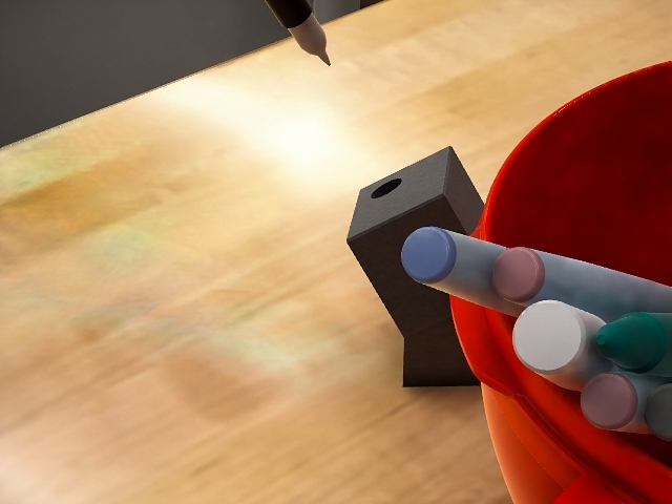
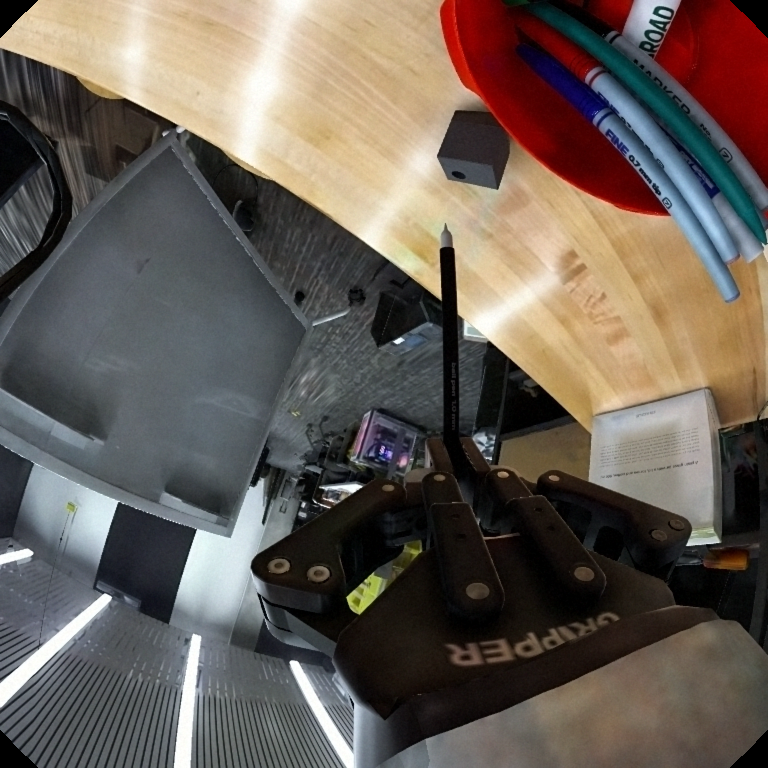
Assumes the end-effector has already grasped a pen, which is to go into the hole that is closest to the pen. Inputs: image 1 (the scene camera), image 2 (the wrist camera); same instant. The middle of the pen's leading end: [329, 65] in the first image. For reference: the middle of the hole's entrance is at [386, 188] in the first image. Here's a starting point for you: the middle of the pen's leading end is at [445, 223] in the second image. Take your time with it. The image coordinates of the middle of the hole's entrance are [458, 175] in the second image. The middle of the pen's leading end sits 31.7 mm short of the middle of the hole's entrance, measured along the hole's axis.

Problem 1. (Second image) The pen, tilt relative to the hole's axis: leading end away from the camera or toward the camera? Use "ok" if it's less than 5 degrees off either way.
away
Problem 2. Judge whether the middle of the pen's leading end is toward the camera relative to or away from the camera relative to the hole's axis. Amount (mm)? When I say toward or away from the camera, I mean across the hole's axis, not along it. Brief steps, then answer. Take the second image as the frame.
The second image: leading end at [445, 223], hole at [458, 175]
The first image: leading end at [329, 65], hole at [386, 188]
Let g be the gap along the axis, d the offset away from the second image's camera, and s the offset to the right in the second image
s ≈ 2.0 mm
In the second image it looks 25.7 mm out along the axis: 0.89 g + 0.46 d = 25.7
In the first image it looks 2.9 mm across the axis (right is positive): -0.81 d - 0.59 s = 2.9
Solving: g = 31.5 mm, d = -5.0 mm
=> toward, 5.0 mm
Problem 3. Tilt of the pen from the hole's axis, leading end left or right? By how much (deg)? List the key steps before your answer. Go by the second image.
Leading end at [445, 223]
50 mm back along its center line: [450, 318]
If it were straight, that would be at [412, 314]
The difference has a component of 35.7 px right
At about 2.1 px/mm, that's 35.7 / 2.1 = 17.0 mm
Its rear end leans asin(17.0 / 50) = 20° that way, so its leading end points left
=> left, 20 degrees
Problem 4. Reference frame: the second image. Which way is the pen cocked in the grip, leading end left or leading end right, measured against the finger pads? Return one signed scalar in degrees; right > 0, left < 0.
0
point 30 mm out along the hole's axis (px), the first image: [319, 74]
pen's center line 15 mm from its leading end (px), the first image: [296, 15]
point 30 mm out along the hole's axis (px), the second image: [441, 222]
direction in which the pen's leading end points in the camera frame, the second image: [0.00, -1.00, 0.05]
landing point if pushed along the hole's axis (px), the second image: [463, 172]
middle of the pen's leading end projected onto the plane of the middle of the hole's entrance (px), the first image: [400, 186]
